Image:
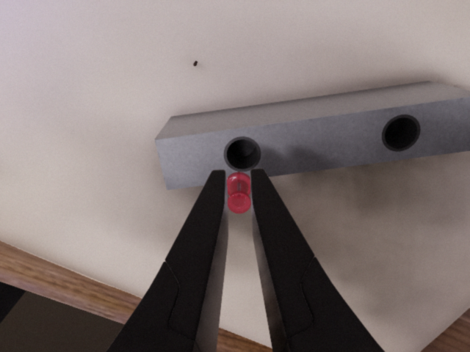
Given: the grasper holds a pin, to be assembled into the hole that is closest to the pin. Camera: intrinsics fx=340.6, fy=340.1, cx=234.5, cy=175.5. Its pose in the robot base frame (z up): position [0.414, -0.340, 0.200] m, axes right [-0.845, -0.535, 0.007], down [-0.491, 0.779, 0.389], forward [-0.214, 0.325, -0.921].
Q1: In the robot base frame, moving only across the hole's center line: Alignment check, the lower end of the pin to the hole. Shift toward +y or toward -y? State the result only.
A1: -y
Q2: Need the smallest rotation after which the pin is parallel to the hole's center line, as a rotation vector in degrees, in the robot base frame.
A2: [1, 0, 0]
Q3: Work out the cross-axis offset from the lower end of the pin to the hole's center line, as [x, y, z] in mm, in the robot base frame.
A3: [-1.0, -1.6, 0.0]
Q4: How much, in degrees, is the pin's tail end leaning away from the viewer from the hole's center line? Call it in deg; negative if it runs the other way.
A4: 1
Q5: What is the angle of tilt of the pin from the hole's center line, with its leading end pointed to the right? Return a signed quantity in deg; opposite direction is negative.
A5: 1
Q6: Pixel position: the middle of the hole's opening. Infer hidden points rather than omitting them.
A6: [242, 154]
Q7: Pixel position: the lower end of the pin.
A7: [238, 170]
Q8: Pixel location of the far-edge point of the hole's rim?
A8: [243, 169]
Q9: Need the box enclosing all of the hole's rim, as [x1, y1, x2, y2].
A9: [226, 139, 257, 169]
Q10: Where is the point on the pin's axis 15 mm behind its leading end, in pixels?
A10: [238, 189]
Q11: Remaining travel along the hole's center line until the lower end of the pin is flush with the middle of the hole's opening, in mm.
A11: 14.7 mm
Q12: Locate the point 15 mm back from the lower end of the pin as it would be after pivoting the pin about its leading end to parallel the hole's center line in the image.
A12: [239, 188]
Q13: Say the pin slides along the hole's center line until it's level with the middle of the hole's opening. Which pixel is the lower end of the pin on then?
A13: [237, 156]
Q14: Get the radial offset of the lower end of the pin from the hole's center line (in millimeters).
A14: 1.9 mm
